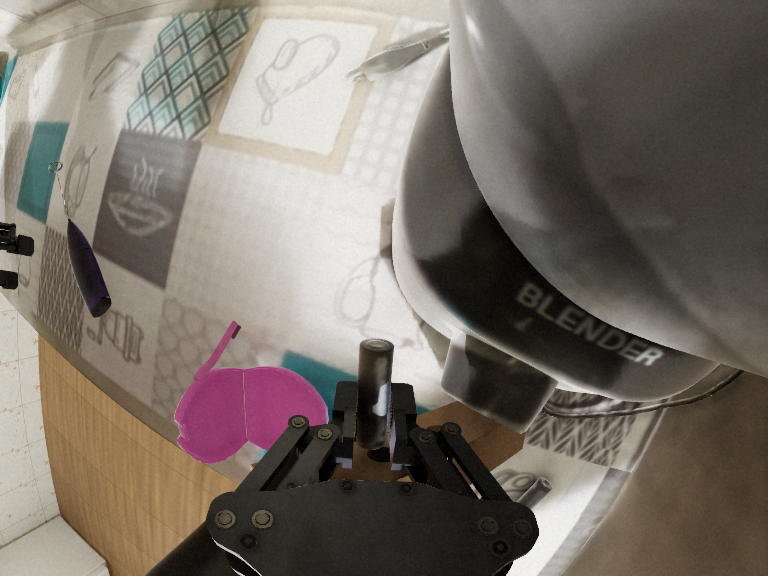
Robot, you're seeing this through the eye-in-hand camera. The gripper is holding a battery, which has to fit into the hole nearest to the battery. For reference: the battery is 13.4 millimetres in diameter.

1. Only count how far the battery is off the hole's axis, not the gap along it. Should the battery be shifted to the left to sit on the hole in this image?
No
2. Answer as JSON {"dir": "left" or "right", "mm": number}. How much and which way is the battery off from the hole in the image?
{"dir": "left", "mm": 6}
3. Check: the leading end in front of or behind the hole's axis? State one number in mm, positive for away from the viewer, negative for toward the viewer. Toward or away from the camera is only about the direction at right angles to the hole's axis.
-2
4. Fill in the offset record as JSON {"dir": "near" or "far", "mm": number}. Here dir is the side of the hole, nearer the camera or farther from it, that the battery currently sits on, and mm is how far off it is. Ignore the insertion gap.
{"dir": "near", "mm": 2}
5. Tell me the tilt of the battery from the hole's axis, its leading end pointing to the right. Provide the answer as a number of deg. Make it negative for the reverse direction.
-0.8
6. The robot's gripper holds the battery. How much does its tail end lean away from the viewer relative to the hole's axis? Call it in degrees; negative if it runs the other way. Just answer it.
-9.4
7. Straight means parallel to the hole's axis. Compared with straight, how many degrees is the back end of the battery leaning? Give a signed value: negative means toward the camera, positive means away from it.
-9.4°
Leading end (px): [369, 443]
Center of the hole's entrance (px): [382, 454]
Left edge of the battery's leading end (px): [354, 441]
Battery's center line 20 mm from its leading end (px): [372, 405]
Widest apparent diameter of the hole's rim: 32 px
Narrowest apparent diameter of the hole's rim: 15 px
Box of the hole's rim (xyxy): [366, 446, 398, 462]
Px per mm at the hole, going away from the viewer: 1.1
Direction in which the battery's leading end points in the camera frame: [-0.07, 0.97, 0.24]
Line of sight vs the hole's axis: 60.0°
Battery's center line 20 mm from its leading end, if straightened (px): [372, 402]
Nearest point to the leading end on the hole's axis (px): [383, 441]
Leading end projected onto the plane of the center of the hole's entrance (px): [369, 455]
